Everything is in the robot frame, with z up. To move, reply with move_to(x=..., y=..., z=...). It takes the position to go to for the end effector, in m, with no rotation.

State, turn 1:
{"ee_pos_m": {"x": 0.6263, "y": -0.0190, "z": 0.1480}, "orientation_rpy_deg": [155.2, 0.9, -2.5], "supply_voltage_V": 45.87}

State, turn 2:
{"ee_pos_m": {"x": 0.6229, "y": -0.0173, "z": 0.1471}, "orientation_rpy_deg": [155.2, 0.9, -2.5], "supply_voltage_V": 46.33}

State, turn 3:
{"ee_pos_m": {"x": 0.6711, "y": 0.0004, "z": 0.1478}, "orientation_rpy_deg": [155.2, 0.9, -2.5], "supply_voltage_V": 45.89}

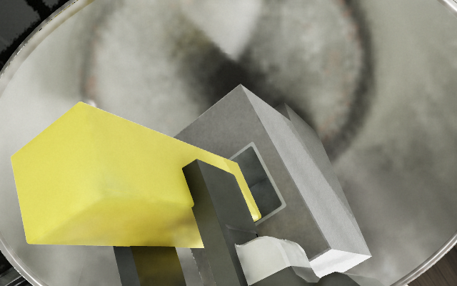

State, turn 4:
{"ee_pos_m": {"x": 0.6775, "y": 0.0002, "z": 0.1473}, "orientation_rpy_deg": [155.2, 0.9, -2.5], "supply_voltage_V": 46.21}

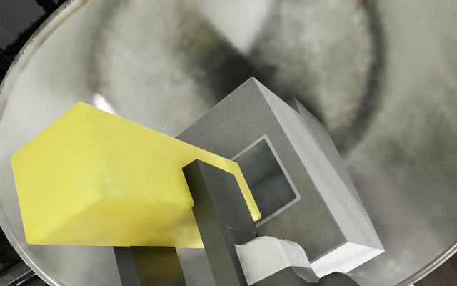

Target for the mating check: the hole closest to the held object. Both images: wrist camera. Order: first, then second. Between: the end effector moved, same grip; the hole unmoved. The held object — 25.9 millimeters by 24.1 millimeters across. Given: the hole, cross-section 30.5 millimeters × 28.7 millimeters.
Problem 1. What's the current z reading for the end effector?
0.1473 m
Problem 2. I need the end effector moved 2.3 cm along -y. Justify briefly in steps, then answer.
Now at {"x": 0.6775, "y": 0.0002, "z": 0.1473}
Move by {"x": 0.0000, "y": -0.0230, "z": 0.0000}
x: 0.6775 + 0.0000 = 0.6775
y: 0.0002 - 0.0230 = -0.0228
z: 0.1473 + 0.0000 = 0.1473
=> move_to(x=0.6775, y=-0.0228, z=0.1473)
